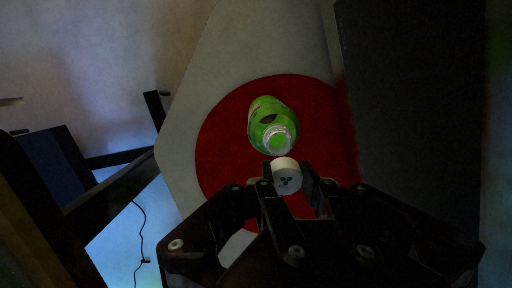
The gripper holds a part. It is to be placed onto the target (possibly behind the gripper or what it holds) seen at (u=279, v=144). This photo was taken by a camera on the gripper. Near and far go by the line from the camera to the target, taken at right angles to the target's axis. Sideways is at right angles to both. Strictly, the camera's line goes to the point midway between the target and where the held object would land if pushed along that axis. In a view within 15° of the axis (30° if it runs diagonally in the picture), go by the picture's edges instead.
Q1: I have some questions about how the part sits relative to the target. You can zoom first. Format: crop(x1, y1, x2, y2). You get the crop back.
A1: crop(240, 120, 340, 220)
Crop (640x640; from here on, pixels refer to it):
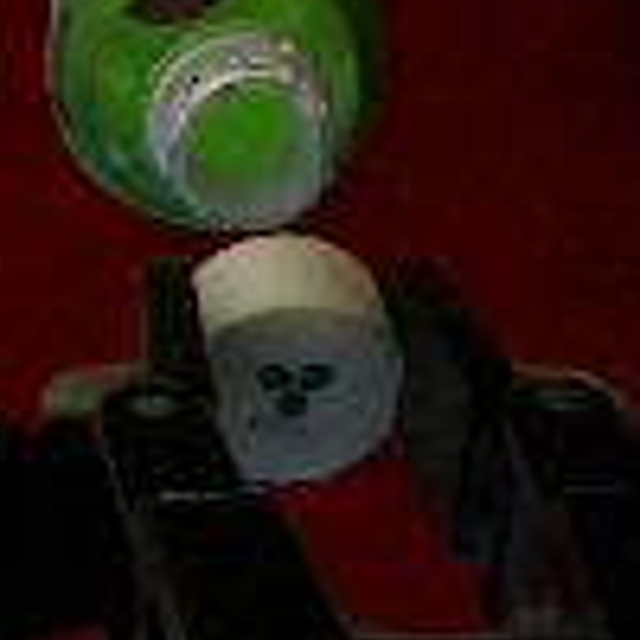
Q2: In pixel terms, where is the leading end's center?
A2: [275, 321]
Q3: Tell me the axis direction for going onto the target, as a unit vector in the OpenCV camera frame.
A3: [-0.02, -0.31, 0.95]
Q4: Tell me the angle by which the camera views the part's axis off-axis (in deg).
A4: 37
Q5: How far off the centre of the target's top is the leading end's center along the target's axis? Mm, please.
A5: Unclear at this size: probably 11 to 31 mm. A closer look would help.
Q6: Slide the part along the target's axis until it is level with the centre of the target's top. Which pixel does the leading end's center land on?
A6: [256, 266]
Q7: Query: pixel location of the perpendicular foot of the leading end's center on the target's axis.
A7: [273, 200]
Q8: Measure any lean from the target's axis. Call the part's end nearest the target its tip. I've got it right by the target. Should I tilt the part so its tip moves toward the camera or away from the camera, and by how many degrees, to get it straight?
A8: Tip away from the camera, 9°
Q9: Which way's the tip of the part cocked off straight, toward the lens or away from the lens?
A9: Toward
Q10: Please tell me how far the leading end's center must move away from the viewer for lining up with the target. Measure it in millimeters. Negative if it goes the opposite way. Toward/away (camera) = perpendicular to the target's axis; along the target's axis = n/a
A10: -17.4
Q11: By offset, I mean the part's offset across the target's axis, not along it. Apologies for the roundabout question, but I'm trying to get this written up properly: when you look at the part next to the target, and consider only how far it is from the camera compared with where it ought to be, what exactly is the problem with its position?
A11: It's too far from the camera
